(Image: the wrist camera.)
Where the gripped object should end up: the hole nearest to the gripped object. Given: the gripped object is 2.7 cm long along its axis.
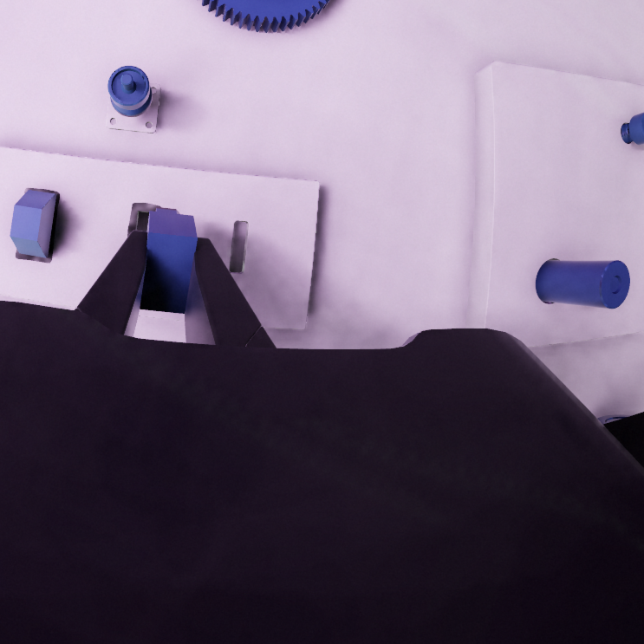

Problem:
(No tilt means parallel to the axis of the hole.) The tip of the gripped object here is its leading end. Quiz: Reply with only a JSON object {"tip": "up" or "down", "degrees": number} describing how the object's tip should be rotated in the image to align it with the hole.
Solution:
{"tip": "down", "degrees": 21}
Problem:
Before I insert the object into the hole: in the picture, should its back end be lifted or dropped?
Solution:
Lifted
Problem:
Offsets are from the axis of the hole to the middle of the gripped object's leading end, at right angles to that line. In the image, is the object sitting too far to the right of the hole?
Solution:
Yes
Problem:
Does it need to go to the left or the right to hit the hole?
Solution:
left
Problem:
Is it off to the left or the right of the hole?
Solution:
right
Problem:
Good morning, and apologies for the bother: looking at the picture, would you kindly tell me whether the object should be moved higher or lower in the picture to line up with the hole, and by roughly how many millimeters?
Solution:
Lower, by 1.7 mm
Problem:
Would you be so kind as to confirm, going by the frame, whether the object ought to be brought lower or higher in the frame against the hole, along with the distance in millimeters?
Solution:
Lower, 1.7 mm
